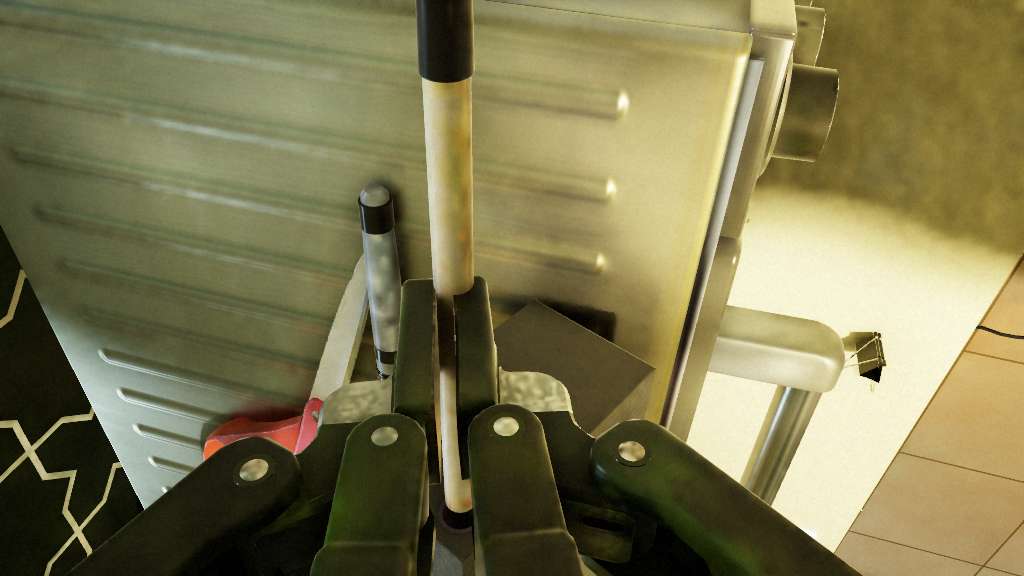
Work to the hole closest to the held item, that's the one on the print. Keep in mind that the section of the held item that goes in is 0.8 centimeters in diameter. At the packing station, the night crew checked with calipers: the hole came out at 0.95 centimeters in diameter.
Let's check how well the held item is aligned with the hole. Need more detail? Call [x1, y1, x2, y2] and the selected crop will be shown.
[410, 440, 510, 540]
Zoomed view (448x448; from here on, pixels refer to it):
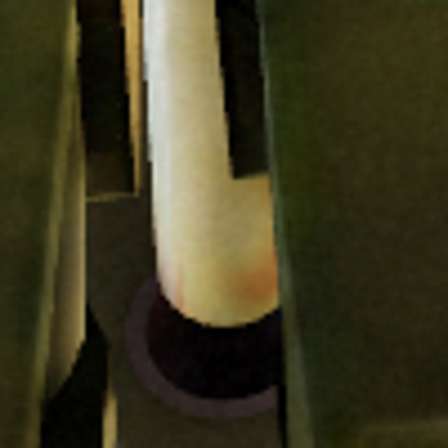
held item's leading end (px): (227, 270)
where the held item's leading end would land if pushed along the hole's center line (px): (228, 334)
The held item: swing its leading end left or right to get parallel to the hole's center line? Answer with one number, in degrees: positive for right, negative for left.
-1
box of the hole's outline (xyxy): [145, 260, 305, 400]
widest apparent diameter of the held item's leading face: 139 px
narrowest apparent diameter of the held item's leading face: 116 px
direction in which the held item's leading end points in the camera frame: [-0.02, 0.79, 0.61]
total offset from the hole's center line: 0.4 mm
